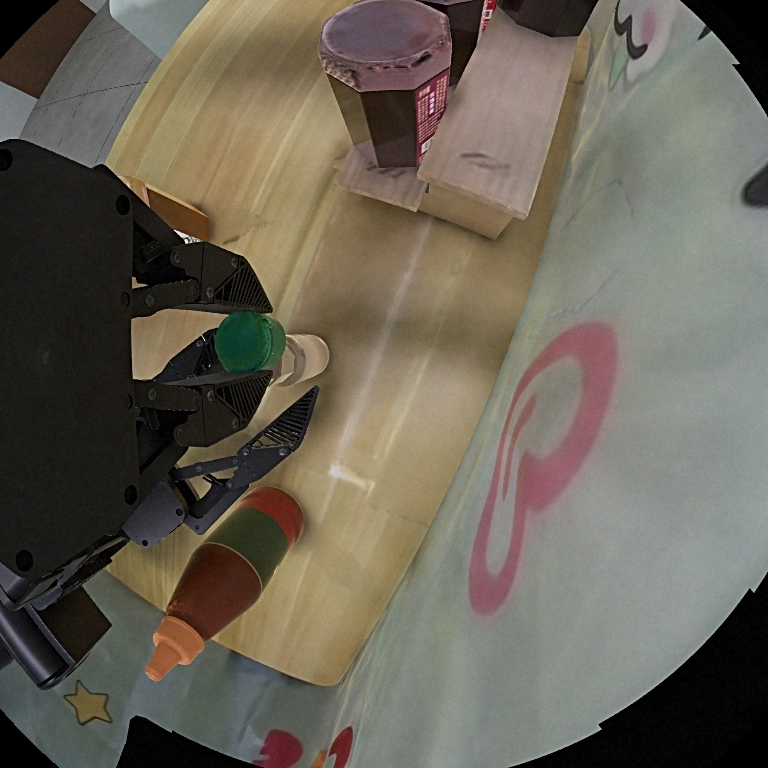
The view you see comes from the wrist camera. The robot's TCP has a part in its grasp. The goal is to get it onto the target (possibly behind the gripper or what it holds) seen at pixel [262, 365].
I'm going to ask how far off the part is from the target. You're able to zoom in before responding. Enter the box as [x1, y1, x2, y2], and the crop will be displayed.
[170, 270, 310, 410]
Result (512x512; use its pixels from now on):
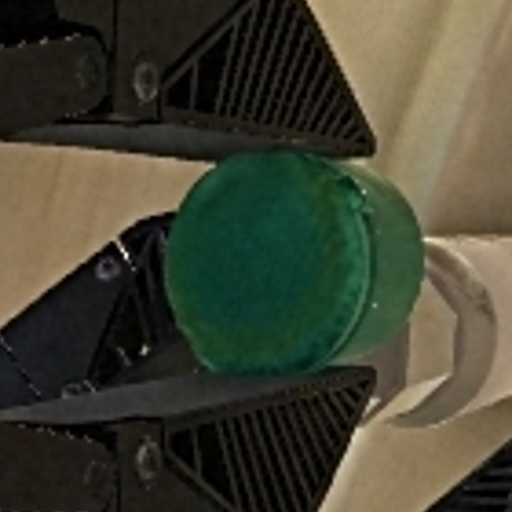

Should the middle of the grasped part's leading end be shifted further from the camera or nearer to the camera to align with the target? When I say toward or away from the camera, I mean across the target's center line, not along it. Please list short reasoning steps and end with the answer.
Leading end at [333, 261], target at [338, 348]
Gap along the axis ≈ 5.4 mm
Pushed straight on, it lands at [347, 260]
Its miss has a component of 19.2 px nearer to the camera
Scale that way ≈ 5.27 px/mm
Offset = 19.2 / 5.27 = 3.6 mm
Answer: Further

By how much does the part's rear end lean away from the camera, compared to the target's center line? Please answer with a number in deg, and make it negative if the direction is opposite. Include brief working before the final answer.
If it were straight, the part would be seen about 26° from end-on
It's seen about 26° from end-on
Its rear end leans 26 - 26 = 0°
Answer: 0

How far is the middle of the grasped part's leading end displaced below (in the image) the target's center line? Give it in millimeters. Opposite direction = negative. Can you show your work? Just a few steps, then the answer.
Leading end at [333, 261], target at [338, 348]
Gap along the axis ≈ 5.4 mm
Pushed straight on, it lands at [347, 260]
Its miss has a component of 85.2 px toward the top of the picture
Scale that way ≈ 5.92 px/mm
Offset = 85.2 / 5.92 = 14.4 mm
Answer: -14.4

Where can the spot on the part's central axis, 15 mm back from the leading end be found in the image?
[291, 263]

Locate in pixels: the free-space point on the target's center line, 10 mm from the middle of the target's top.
[312, 353]

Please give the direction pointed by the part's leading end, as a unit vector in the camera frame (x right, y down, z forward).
[0.10, -0.13, 0.99]

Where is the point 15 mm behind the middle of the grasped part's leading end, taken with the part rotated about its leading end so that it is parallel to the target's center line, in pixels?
[292, 264]
